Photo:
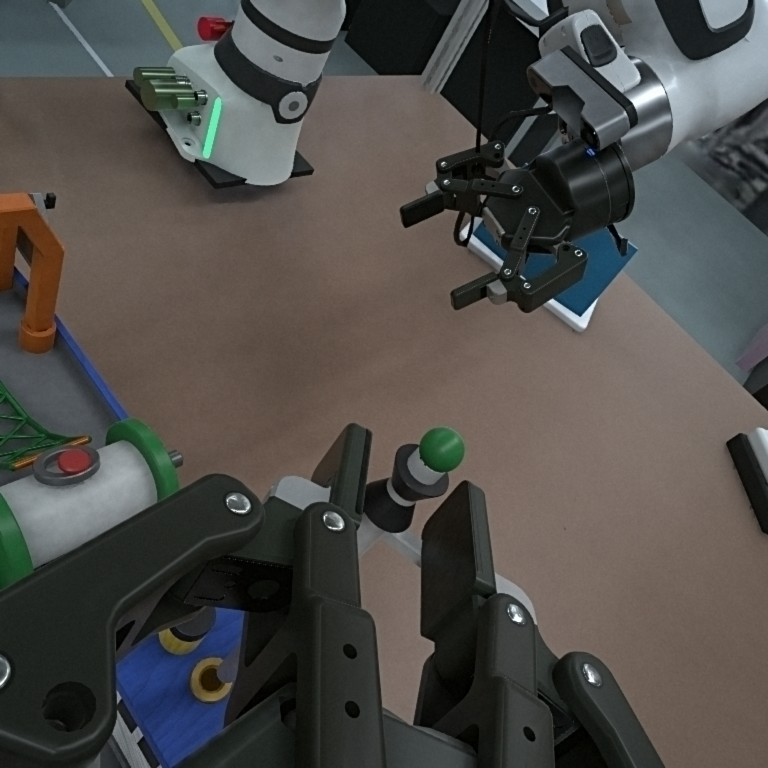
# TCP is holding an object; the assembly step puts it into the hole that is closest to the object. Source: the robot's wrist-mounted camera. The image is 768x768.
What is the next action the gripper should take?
Swing the object's tail end 3° to the left and 4° toward the bottom of the picture, pivoting on its leading end. Move the object 2 mm to the left and 1 mm toward the top of the picture. Then push it straight in.

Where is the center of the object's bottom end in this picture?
(225, 673)

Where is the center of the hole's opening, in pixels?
(212, 678)

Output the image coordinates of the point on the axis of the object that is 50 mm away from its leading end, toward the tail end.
(278, 618)

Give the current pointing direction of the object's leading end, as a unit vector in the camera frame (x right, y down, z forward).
[-0.50, 0.63, 0.60]

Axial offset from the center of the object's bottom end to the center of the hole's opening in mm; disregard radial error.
12 mm

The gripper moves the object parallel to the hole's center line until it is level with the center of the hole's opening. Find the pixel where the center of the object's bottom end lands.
(216, 683)

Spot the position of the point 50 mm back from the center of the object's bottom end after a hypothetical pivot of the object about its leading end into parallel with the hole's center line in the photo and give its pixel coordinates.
(269, 628)

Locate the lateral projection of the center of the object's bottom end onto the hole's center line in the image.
(221, 669)
